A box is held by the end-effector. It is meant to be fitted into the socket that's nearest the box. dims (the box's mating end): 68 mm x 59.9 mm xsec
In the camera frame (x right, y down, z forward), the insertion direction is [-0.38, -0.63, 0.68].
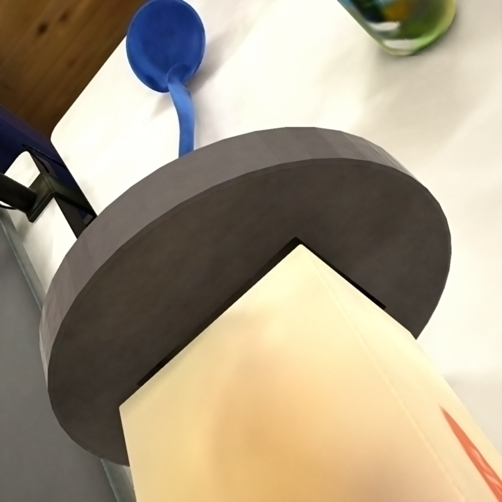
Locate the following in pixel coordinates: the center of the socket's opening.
[269, 343]

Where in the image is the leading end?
[272, 366]

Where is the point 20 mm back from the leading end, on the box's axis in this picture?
[298, 421]

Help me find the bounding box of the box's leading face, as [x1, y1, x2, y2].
[117, 241, 409, 457]

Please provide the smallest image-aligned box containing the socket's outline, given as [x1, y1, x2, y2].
[135, 236, 387, 423]

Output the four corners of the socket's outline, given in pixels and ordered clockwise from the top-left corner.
[135, 384], [295, 236], [387, 307], [250, 423]

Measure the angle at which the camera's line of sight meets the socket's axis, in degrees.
56

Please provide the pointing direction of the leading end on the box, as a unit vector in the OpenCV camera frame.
[-0.32, -0.60, 0.74]

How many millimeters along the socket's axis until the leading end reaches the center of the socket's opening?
19.5 mm

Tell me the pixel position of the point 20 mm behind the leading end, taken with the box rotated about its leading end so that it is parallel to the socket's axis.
[302, 422]

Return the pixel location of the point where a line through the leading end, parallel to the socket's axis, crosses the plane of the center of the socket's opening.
[247, 319]

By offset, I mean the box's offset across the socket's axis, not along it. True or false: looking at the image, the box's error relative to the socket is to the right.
False

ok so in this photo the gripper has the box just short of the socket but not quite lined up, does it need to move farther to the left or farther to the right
farther to the right

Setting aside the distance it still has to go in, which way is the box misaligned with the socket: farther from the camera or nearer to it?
Nearer

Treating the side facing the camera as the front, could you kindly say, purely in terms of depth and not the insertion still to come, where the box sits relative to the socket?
In front of it

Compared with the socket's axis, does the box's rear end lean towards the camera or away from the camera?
towards

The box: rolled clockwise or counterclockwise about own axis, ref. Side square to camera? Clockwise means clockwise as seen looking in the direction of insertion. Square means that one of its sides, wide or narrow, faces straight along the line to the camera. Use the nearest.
counterclockwise

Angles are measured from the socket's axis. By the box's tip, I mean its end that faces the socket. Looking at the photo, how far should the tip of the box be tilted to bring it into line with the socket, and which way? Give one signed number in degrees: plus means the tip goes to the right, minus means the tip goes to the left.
-3°

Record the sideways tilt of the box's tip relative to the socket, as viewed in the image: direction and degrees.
Right, 3°
